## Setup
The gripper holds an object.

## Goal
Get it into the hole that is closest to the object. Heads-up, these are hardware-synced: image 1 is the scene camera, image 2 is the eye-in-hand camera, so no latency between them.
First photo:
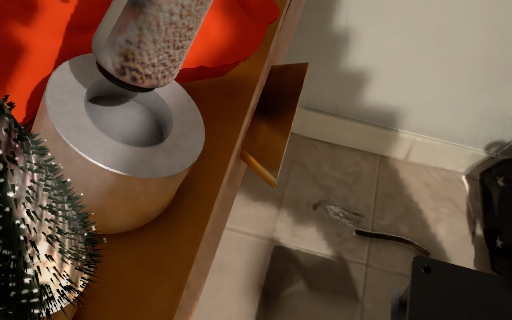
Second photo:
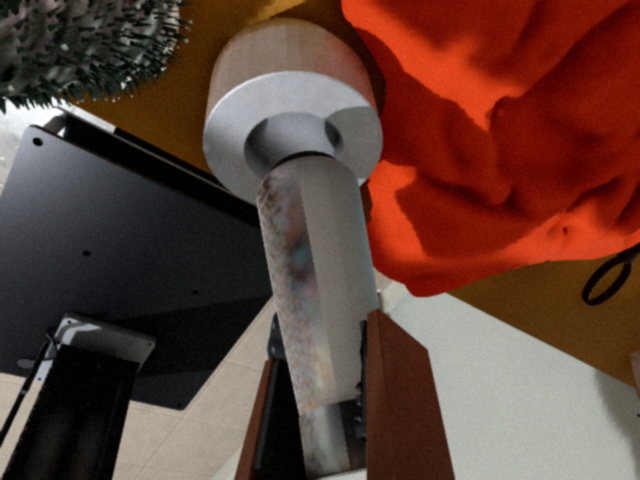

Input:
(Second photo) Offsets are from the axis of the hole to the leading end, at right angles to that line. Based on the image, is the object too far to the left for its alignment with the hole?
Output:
No

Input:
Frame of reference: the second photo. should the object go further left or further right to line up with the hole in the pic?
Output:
further left

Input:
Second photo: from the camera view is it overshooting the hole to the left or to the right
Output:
to the right

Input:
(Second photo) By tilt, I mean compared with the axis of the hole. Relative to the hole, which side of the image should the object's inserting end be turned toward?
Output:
Right

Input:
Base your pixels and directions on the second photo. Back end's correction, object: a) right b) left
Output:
b

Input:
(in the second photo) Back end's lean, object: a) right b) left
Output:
a

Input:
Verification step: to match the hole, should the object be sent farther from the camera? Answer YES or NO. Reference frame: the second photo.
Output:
YES

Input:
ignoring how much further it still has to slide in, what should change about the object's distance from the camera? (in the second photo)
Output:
make it farther

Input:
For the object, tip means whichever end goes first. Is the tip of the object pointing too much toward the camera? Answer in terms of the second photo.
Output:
Yes
